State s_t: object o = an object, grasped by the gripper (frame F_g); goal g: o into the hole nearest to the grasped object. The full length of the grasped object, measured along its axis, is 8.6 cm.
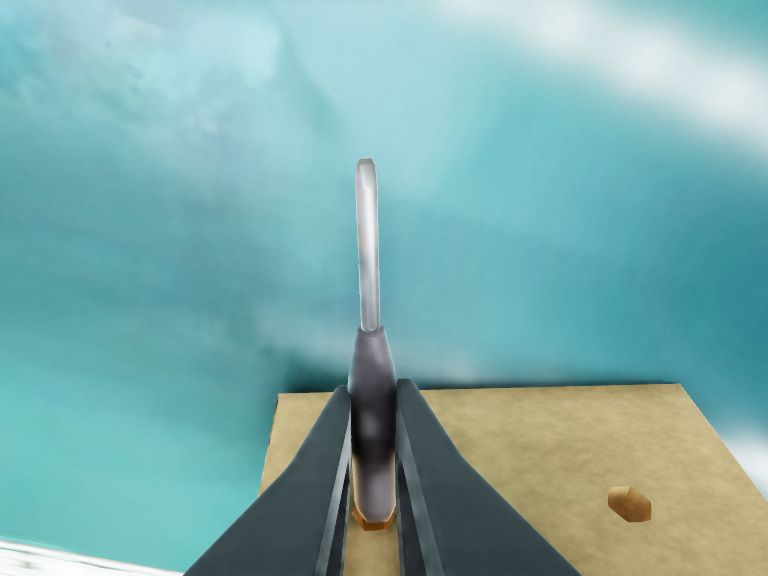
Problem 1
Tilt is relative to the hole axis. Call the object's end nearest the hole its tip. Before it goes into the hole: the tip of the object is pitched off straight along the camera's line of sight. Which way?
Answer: Toward the lens
